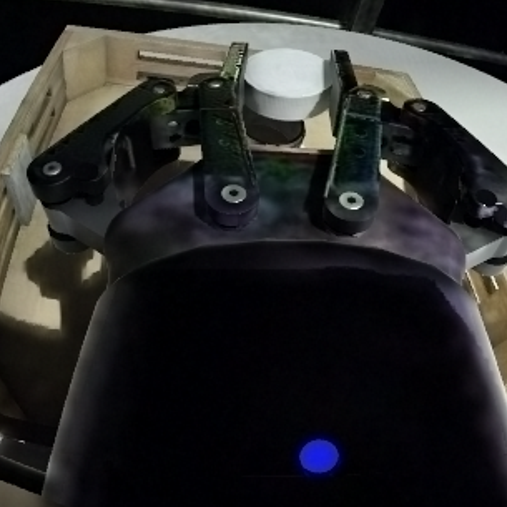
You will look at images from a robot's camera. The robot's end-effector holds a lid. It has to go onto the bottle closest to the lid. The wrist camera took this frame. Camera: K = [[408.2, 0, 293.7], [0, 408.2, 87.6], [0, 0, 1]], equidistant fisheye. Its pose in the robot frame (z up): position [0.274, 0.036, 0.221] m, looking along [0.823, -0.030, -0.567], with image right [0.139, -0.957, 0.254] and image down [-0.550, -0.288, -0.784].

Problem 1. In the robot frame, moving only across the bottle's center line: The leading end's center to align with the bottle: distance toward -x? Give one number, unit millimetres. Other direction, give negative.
-4
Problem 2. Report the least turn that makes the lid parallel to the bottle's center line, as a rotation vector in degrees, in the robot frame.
[10, -1, 0]
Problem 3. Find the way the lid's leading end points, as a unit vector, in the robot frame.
[-0.02, -0.18, -0.98]
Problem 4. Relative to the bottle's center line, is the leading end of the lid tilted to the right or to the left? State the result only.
right
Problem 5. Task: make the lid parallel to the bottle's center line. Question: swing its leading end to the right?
no
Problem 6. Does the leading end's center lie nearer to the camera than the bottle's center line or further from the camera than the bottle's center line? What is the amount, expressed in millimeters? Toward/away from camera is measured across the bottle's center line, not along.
4 mm nearer
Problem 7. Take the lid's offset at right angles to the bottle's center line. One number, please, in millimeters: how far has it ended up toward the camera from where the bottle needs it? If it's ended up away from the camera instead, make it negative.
+4 mm
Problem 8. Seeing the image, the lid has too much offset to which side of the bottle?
The right
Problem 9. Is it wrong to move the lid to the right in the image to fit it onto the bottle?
Yes
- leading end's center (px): (286, 93)
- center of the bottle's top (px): (269, 118)
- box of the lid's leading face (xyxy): [240, 69, 332, 121]
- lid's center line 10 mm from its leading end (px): (288, 73)
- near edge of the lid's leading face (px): (278, 120)
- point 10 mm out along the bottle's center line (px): (274, 102)
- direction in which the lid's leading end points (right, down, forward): [-0.08, 0.84, 0.54]
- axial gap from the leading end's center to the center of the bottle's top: 20 mm
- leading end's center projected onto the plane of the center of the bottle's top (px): (276, 126)
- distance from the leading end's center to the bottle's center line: 5 mm
